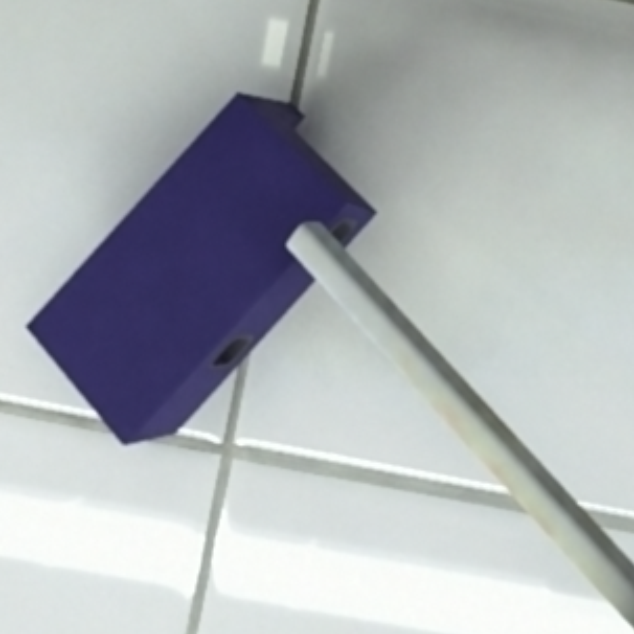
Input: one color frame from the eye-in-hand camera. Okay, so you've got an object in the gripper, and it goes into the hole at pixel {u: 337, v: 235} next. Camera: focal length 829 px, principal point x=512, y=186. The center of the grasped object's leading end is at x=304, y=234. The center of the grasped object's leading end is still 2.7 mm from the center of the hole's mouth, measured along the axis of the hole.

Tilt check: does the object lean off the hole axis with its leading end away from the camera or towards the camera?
Away
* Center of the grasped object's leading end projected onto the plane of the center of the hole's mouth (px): x=291, y=222
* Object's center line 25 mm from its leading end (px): x=418, y=359
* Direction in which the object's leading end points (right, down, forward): [-0.69, -0.64, 0.35]
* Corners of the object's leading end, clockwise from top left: x=302, y=221, x=323, y=222, x=306, y=247, x=283, y=247
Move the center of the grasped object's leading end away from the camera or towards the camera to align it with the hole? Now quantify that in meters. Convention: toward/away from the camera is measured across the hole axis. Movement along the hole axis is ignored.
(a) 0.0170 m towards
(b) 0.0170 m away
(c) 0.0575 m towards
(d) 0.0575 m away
b
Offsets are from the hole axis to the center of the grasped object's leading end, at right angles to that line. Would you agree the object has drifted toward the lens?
Yes
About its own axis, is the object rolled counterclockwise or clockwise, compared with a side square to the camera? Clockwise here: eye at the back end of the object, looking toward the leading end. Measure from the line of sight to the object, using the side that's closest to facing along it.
Counterclockwise
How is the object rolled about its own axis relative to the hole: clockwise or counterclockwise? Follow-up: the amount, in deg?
Unclear from this view: probably between 1.0° clockwise and 28.0° counterclockwise. I'd look again from closer, or from another side.
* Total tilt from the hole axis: 6.7°
